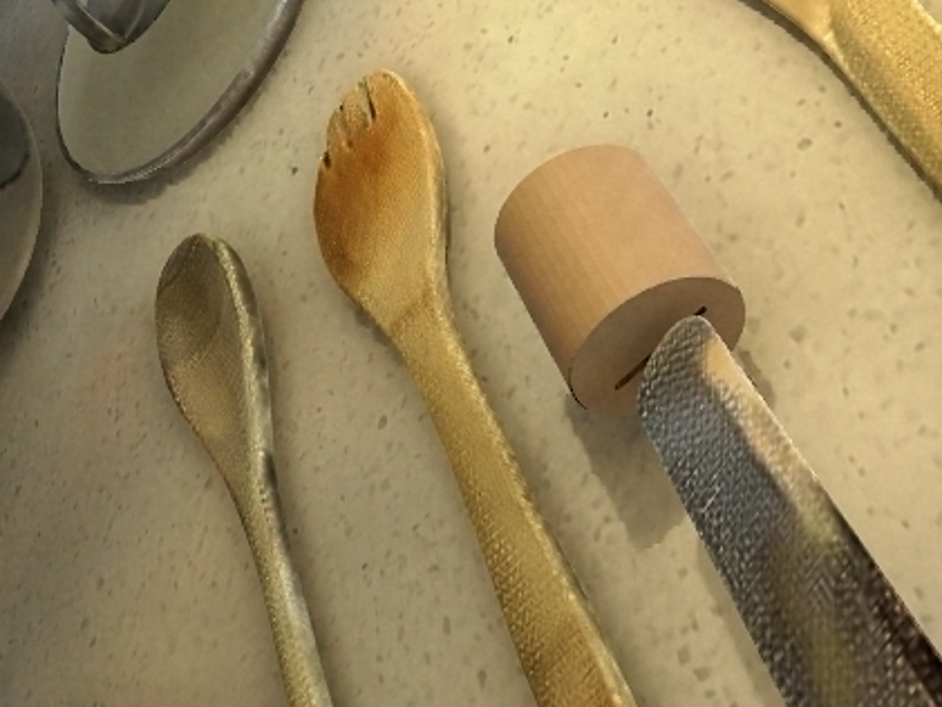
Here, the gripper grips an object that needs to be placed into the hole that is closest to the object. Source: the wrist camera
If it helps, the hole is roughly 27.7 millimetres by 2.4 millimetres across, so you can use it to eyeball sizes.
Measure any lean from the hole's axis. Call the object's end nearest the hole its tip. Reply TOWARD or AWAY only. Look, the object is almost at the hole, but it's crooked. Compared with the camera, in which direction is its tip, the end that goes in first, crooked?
AWAY

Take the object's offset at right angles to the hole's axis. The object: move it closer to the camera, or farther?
Farther

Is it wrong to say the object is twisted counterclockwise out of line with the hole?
No
